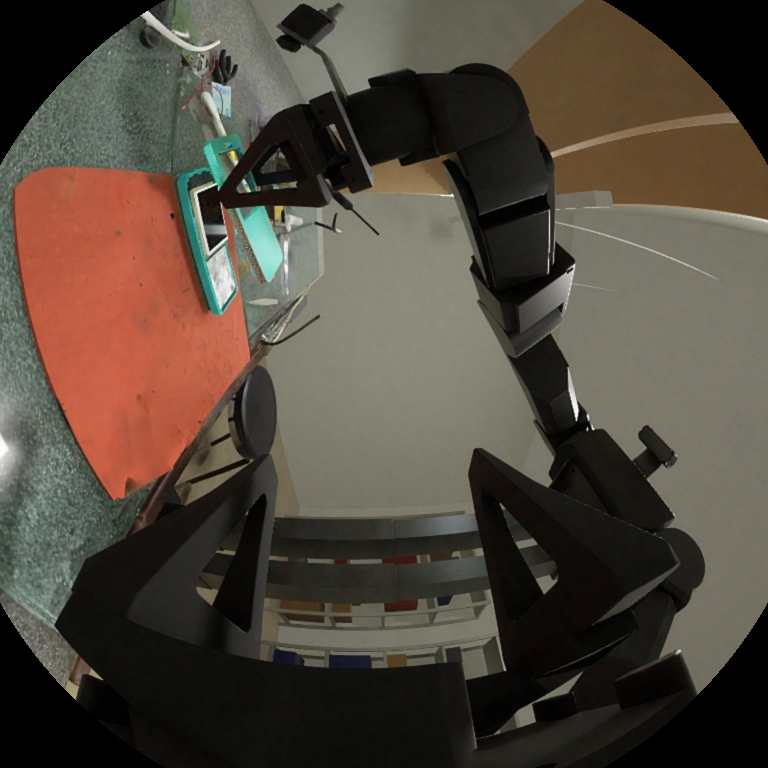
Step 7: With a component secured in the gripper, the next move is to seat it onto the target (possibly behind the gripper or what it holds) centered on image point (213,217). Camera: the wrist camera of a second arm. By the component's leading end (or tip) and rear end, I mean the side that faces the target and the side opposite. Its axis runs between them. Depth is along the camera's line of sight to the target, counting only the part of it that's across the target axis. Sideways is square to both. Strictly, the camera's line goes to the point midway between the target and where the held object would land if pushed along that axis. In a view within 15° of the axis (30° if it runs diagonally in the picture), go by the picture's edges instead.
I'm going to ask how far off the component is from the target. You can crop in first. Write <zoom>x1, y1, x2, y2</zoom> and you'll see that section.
<zoom>150, 90, 360, 300</zoom>
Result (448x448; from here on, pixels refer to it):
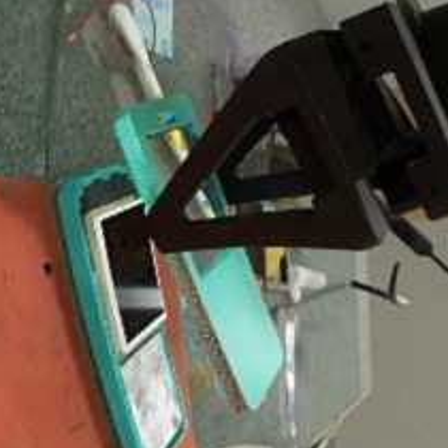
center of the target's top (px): (134, 271)
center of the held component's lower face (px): (195, 259)
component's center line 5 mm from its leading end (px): (207, 255)
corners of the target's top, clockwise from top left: (96, 217), (144, 197), (167, 317), (127, 353)
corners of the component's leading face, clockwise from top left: (107, 131), (171, 112), (266, 361), (232, 420)
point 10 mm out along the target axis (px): (157, 267)
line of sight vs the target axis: 62 degrees
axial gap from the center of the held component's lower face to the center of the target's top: 26.9 mm
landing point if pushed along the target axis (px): (133, 271)

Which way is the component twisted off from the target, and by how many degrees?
Counterclockwise, 4°

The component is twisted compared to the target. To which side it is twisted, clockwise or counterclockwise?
Counterclockwise

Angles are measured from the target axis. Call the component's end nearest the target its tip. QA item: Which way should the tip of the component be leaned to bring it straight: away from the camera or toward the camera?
The tip should be leaned 4° toward the camera.

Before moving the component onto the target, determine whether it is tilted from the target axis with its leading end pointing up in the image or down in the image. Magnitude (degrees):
down, 10 degrees

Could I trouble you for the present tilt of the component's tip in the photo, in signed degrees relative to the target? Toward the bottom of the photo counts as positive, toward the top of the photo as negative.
+10°
